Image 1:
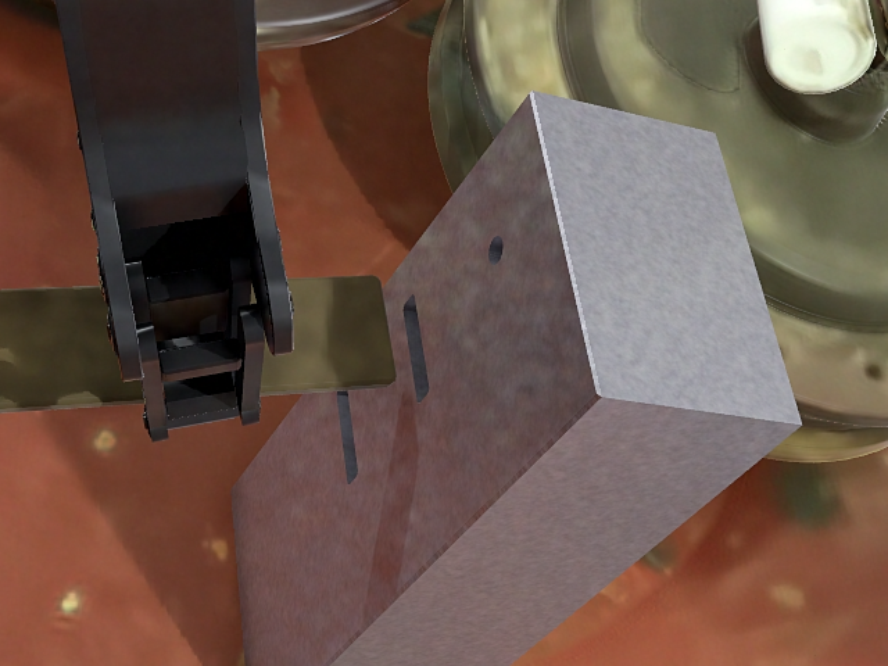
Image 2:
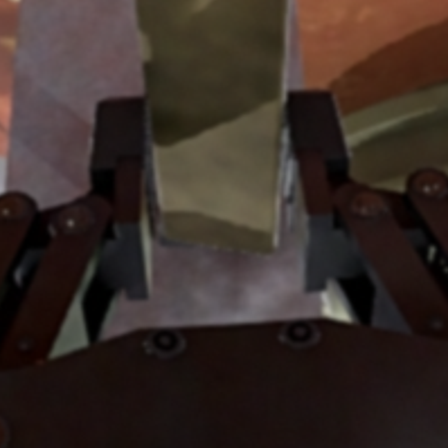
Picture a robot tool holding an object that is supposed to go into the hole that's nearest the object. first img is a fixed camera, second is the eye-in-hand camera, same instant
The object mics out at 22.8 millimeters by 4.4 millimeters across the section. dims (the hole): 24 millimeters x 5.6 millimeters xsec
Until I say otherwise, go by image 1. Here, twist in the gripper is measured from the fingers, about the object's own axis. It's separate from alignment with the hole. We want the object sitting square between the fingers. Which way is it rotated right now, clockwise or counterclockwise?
Right now it's rotated clockwise, by 15°.
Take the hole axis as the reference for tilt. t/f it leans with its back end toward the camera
false
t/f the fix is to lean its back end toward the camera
true
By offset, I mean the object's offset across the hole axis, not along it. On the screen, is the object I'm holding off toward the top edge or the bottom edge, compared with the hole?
top
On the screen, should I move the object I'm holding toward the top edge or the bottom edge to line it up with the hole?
bottom
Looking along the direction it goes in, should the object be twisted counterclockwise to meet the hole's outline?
Yes.
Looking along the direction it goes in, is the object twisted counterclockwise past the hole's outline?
No.
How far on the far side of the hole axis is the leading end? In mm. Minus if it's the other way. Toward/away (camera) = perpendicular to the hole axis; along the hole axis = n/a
-3
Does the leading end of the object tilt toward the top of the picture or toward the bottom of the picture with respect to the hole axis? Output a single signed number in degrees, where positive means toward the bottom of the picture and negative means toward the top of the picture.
-11
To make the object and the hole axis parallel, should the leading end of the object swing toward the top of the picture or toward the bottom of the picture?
down
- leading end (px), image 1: (386, 330)
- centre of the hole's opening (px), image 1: (415, 348)
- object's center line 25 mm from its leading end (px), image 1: (265, 337)
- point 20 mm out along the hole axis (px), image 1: (325, 334)
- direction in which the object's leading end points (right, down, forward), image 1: [0.93, -0.05, 0.37]
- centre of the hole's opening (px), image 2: (214, 234)
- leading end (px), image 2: (220, 240)
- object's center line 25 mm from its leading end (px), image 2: (217, 175)
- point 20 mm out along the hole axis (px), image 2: (224, 201)
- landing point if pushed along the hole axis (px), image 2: (215, 253)
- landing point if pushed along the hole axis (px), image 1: (424, 336)
